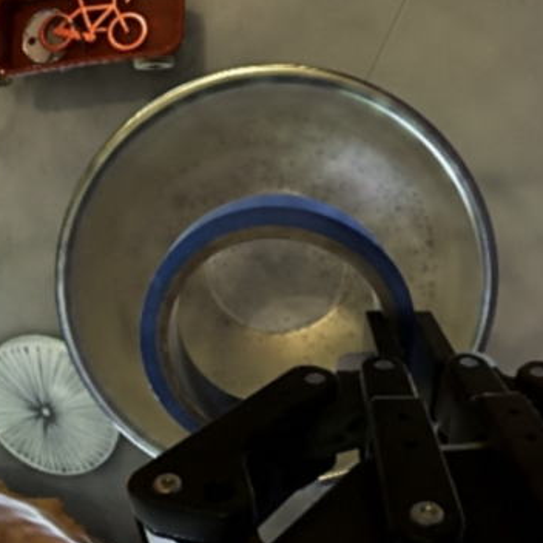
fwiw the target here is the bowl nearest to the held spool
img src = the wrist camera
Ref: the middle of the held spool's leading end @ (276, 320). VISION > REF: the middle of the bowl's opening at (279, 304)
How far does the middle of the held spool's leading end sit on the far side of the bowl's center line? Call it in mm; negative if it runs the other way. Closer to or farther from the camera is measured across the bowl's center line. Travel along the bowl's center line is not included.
-1.7
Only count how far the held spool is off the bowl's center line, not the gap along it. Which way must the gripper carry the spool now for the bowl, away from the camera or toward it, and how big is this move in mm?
Away from the camera, 1.7 mm.
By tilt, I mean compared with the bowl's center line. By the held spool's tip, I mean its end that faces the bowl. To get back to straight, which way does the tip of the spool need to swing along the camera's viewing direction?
Away from the camera
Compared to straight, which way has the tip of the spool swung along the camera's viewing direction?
Toward the camera
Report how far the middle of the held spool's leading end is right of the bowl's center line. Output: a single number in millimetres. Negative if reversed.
-1.7
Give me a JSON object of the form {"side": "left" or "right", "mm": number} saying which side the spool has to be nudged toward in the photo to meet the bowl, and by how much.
{"side": "right", "mm": 1.7}
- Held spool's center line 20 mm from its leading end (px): (276, 344)
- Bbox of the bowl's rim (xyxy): [65, 79, 488, 482]
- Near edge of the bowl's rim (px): (263, 75)
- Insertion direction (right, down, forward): [-0.07, -0.33, 0.94]
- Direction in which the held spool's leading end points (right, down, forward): [-0.05, -0.39, 0.92]
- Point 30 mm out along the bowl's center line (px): (281, 330)
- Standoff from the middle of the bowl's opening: 23.9 mm
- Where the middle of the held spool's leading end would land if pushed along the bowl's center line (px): (275, 301)
